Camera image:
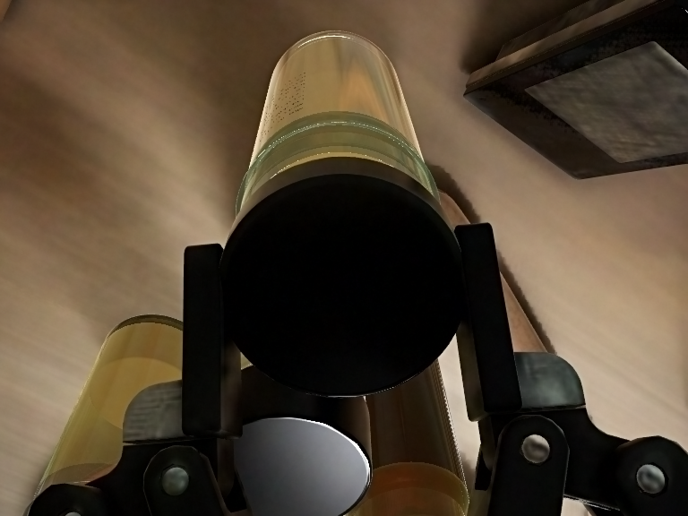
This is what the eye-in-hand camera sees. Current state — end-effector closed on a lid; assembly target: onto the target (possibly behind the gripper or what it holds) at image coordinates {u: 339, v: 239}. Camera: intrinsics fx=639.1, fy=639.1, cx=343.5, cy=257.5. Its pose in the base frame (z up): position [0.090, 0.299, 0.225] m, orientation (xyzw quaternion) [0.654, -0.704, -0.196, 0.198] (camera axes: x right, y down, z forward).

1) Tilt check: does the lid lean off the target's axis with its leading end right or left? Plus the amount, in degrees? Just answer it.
1° right
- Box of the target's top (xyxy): [238, 145, 439, 318]
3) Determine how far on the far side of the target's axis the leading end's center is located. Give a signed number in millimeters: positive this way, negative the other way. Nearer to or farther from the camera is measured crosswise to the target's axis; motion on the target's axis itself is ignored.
3
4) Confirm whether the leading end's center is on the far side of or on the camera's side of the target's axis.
Far side
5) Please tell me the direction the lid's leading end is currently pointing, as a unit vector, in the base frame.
[-0.15, 0.00, -0.99]
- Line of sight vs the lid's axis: 25°
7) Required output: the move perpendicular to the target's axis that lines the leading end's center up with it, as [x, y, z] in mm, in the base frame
[3.3, 0.3, 0.0]
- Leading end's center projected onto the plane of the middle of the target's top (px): (341, 251)
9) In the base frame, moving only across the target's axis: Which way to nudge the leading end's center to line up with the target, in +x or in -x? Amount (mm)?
3 mm +x
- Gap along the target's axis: 8 mm
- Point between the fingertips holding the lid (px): (338, 237)
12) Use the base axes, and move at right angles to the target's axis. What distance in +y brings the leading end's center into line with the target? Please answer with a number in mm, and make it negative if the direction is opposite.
0
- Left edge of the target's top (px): (236, 243)
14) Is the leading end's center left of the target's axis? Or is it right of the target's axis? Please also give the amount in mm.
0 mm
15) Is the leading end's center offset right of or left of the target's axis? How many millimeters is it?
0 mm
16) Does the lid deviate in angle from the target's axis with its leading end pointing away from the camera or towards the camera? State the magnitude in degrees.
9° away
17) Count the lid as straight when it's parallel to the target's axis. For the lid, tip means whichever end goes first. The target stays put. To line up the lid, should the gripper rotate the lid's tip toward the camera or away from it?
Rotate the tip 9° toward the camera.
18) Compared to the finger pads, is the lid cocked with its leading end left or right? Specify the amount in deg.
1° right
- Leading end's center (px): (342, 270)
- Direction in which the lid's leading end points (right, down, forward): [-0.01, -0.40, 0.92]
